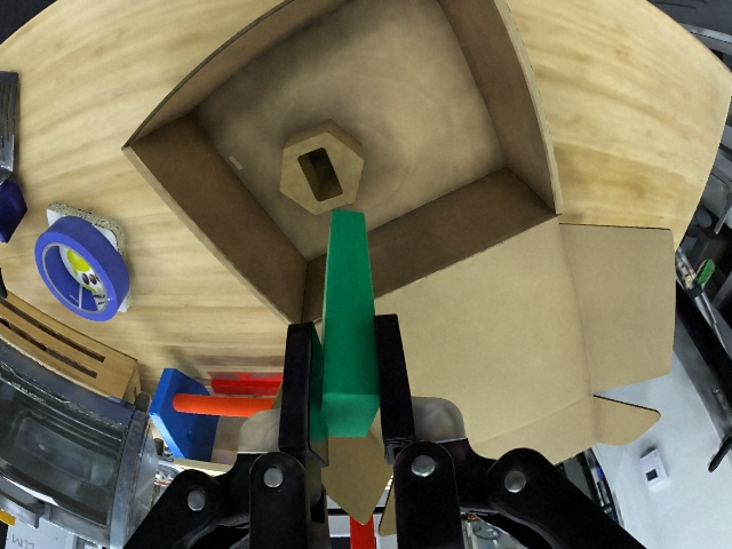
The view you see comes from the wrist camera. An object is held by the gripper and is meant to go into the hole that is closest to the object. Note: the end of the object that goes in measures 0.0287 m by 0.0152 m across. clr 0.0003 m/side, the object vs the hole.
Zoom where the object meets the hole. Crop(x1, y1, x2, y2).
crop(110, 40, 550, 480)
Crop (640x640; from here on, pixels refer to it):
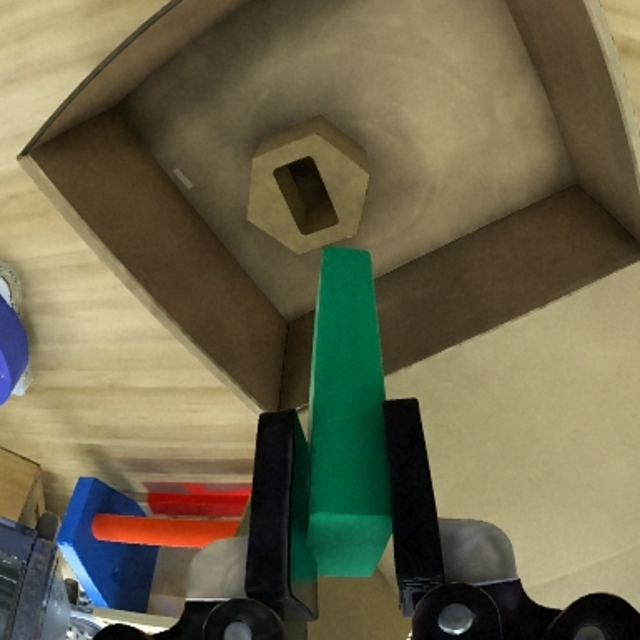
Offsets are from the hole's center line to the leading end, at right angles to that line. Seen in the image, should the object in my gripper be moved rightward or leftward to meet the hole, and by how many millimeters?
Leftward, 14.5 mm
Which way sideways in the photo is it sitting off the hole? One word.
right
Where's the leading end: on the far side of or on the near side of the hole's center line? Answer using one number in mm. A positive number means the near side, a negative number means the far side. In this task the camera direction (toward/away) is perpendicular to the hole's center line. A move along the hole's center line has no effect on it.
-16.8
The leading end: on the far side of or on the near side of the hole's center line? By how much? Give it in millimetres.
16.8 mm to the far side
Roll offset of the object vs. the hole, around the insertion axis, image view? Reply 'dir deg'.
cw 28
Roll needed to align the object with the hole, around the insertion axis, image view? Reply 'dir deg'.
ccw 28
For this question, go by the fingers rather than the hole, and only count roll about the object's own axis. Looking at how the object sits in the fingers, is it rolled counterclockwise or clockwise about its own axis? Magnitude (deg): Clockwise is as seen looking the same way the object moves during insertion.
15° clockwise
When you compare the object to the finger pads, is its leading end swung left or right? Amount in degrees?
0°
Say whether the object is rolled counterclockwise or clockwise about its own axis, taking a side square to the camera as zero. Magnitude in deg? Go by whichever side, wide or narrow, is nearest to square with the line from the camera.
7° clockwise
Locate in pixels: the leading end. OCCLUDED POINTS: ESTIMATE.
[341, 285]
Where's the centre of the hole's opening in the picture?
[306, 197]
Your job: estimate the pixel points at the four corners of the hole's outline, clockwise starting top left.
[271, 170], [311, 154], [340, 223], [302, 236]
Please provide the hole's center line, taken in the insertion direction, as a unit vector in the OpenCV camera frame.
[-0.06, -0.63, 0.77]
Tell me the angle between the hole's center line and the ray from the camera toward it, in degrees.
22
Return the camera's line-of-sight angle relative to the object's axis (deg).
33
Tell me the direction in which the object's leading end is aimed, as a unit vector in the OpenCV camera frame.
[-0.05, -0.64, 0.77]
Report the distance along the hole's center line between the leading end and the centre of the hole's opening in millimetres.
33.5 mm
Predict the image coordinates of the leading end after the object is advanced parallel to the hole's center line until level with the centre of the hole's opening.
[341, 239]
